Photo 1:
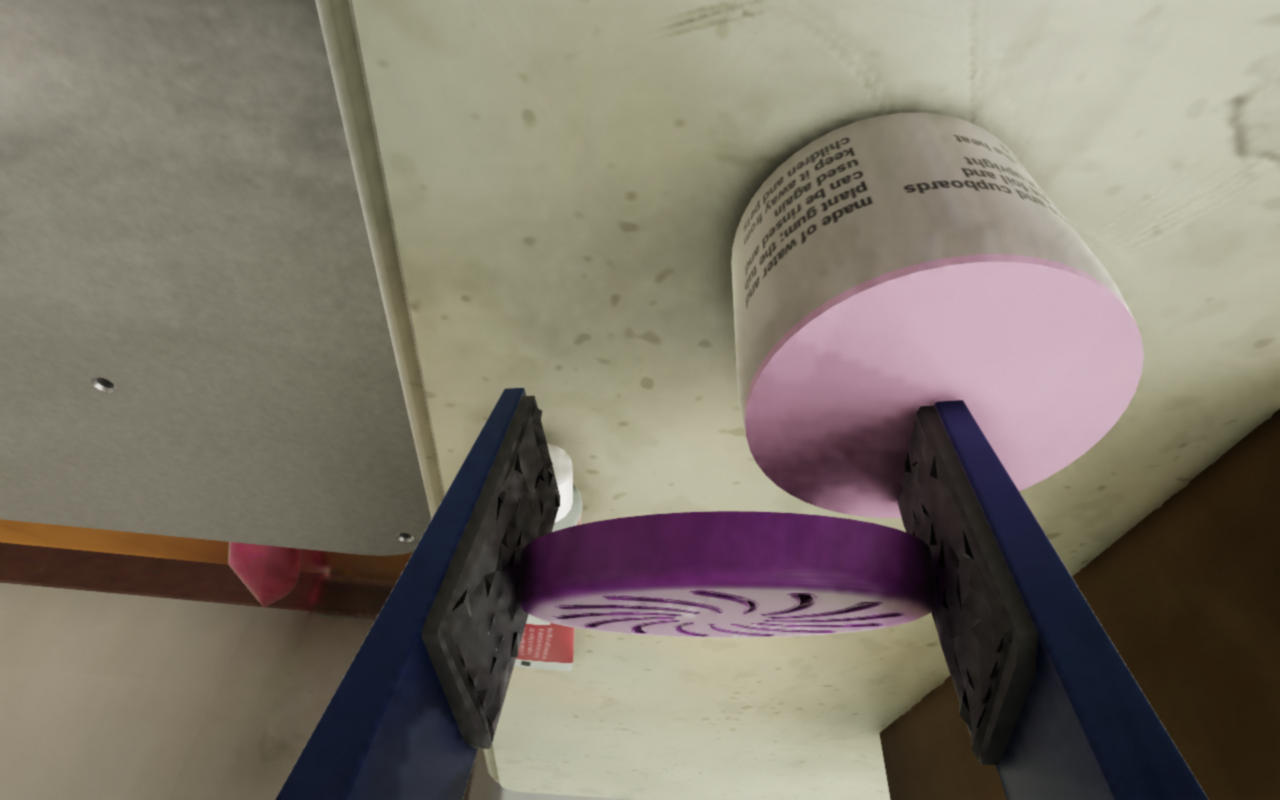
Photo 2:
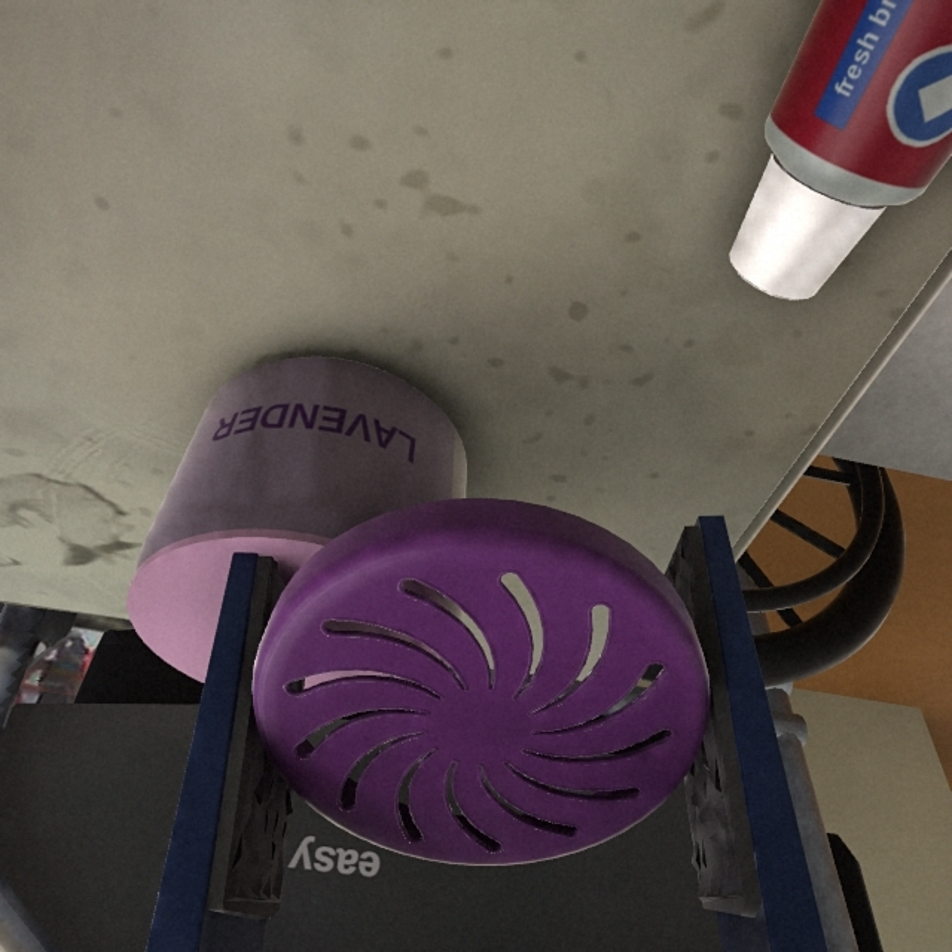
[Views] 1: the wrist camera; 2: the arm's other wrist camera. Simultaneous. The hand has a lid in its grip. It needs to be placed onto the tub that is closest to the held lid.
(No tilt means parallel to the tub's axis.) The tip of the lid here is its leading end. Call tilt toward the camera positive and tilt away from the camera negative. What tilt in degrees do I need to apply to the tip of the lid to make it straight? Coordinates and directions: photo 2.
+18°
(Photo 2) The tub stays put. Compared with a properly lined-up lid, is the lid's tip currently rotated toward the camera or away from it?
The tip is rotated 18° away from the camera.
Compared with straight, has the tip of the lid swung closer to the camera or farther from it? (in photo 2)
farther
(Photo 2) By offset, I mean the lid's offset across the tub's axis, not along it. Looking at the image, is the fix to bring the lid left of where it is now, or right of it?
The fix is to bring it left.
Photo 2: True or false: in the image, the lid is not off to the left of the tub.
True
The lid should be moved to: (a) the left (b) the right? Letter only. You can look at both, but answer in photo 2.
a
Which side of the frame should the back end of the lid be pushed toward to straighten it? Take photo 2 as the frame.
Right
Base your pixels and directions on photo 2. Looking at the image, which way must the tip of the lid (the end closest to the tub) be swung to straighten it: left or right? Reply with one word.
left
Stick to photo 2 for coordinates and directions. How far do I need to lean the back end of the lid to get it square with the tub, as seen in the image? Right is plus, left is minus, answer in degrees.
2°
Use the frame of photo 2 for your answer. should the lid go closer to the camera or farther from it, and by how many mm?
farther from the camera, 21 mm
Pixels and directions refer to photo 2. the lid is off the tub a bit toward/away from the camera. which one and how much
toward, 21 mm
